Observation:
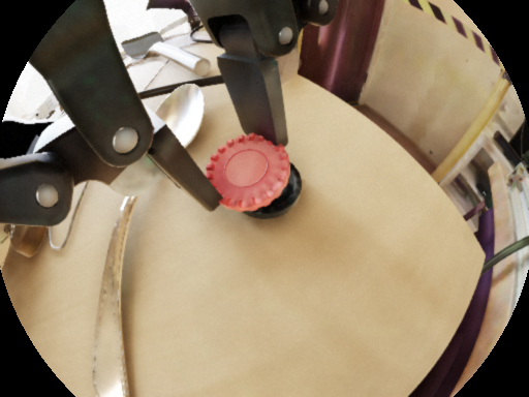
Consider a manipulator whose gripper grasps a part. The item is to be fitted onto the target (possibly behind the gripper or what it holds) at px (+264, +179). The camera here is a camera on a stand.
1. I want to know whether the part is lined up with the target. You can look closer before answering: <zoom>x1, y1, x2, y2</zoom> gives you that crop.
<zoom>160, 70, 360, 270</zoom>
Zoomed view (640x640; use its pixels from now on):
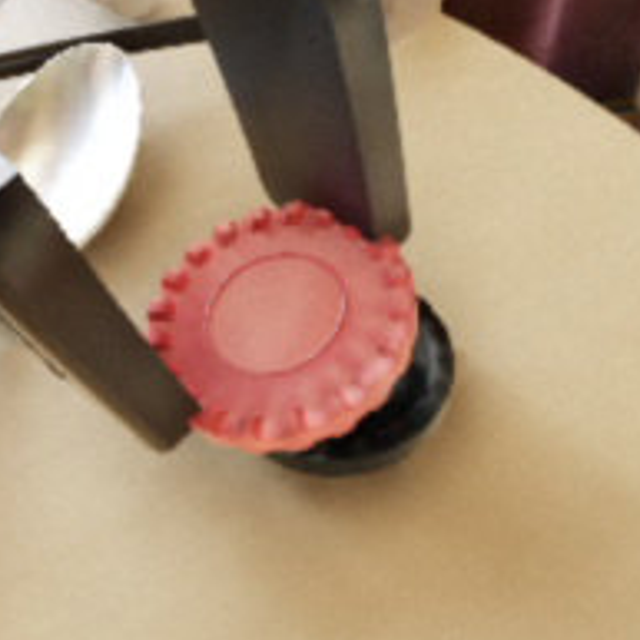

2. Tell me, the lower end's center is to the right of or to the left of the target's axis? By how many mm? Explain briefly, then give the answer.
Lower end at (282, 328), target at (334, 350)
Gap along the axis ≈ 7.5 mm
Pushed straight on, it lands at (286, 366)
Its miss has a component of 48.8 px to the left
Scale that way ≈ 7.72 px/mm
Offset = 48.8 / 7.72 = 6.3 mm
Final answer: 6.3 mm left

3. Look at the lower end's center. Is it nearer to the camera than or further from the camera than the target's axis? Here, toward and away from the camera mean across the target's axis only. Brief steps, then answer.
Lower end at (282, 328), target at (334, 350)
Gap along the axis ≈ 7.5 mm
Pushed straight on, it lands at (286, 366)
Its miss has a component of 13.4 px nearer to the camera
Scale that way ≈ 6.18 px/mm
Offset = 13.4 / 6.18 = 2.2 mm
Final answer: Nearer

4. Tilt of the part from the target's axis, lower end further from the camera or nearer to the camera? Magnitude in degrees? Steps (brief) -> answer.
Lower end at (282, 328)
10 mm back along its center line: (258, 279)
If it were straight, that would be at (276, 269)
The difference has a component of 7.5 px nearer to the camera
At about 6.69 px/mm, that's 7.5 / 6.69 = 1.1 mm
Its back end leans asin(1.1 / 10) = 6° that way, so its lower end points further from the camera
Final answer: 6° further

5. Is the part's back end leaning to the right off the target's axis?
No

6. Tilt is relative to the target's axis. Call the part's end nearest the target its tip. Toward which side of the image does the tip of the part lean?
Right
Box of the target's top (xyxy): [213, 264, 455, 458]
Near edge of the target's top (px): (343, 459)
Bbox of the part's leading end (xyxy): [160, 227, 417, 455]
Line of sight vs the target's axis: 37°
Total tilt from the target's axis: 13°
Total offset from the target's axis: 6.7 mm
